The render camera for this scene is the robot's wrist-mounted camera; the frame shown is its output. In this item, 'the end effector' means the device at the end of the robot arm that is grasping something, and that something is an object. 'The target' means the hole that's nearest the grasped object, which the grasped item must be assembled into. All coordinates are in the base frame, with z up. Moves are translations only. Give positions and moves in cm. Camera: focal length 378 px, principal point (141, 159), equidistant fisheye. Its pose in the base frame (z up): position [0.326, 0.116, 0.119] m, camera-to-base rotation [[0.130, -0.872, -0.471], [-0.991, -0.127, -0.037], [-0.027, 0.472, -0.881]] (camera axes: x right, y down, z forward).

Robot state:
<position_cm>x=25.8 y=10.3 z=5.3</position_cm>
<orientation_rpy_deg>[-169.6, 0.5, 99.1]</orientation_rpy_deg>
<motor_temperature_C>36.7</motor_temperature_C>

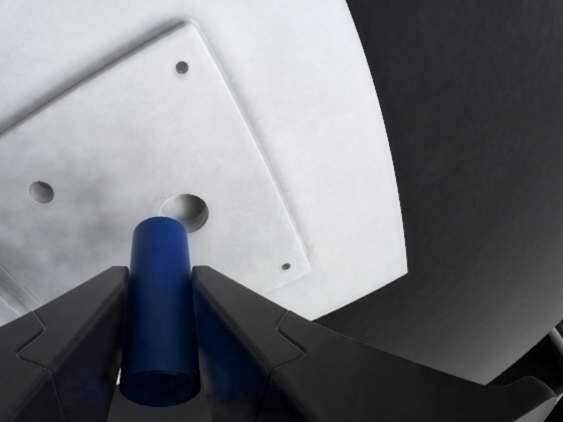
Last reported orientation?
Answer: [-169.6, 0.5, 99.1]

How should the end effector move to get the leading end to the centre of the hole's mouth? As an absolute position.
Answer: x=25.2 y=9.4 z=3.2

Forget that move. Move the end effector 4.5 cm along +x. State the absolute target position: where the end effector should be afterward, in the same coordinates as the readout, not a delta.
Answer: x=30.3 y=10.3 z=5.3
